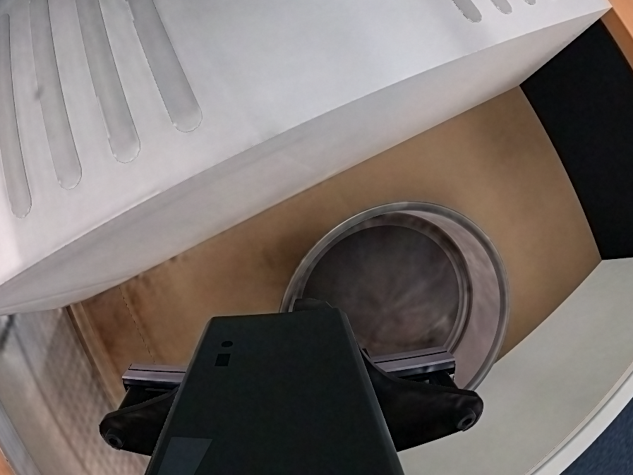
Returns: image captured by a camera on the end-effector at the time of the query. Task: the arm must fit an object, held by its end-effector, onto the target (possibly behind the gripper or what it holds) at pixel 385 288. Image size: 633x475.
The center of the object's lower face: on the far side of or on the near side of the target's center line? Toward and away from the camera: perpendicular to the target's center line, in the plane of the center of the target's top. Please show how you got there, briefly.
Leading end at (384, 308), target at (385, 288)
Gap along the axis ≈ 31.2 mm
Pushed straight on, it lands at (367, 302)
Its miss has a component of 13.4 px to the near side
Scale that way ≈ 1.75 px/mm
Offset = 13.4 / 1.75 = 7.7 mm
Answer: Near side

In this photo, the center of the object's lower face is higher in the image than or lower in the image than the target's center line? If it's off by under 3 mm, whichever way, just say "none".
Lower

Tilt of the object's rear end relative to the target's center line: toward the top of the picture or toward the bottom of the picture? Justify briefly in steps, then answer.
Leading end at (384, 308)
20 mm back along its center line: (398, 322)
If it were straight, that would be at (398, 313)
The difference has a component of 8.4 px toward the bottom of the picture
At about 2.46 px/mm, that's 8.4 / 2.46 = 3.4 mm
Its rear end leans asin(3.4 / 20) = 10° that way, so its leading end points toward the top of the picture
Answer: Down

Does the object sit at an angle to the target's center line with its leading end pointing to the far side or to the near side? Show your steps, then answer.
Leading end at (384, 308)
20 mm back along its center line: (398, 322)
If it were straight, that would be at (398, 313)
The difference has a component of 3.0 px to the far side
At about 2.29 px/mm, that's 3.0 / 2.29 = 1.3 mm
Its rear end leans asin(1.3 / 20) = 4° that way, so its leading end points to the near side
Answer: Near side
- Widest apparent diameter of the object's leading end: 187 px
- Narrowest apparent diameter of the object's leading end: 167 px
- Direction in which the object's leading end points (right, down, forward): [-0.08, -0.01, 1.00]
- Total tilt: 11 degrees
